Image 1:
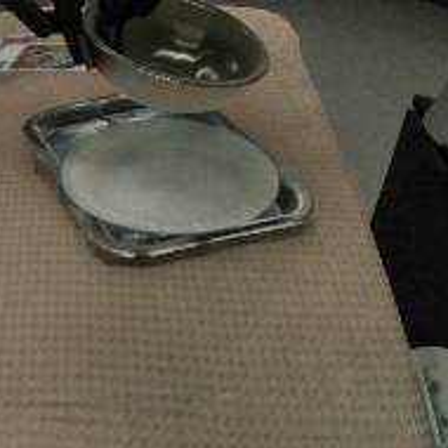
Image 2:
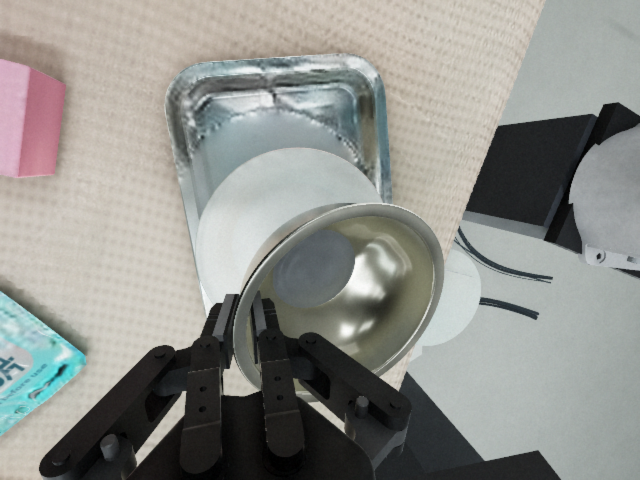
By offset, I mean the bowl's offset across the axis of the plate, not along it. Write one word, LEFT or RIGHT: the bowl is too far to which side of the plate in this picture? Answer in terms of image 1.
LEFT
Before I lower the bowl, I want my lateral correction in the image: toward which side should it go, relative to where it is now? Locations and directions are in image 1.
The right.
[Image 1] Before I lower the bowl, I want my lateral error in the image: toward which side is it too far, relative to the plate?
The left.
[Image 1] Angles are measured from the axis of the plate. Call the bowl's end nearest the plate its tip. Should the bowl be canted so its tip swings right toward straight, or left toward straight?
Right
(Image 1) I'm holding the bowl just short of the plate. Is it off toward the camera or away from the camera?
It's off away from the camera.
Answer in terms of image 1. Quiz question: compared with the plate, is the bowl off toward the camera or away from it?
Away from it
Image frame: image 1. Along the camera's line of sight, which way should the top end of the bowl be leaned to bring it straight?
Away from the camera
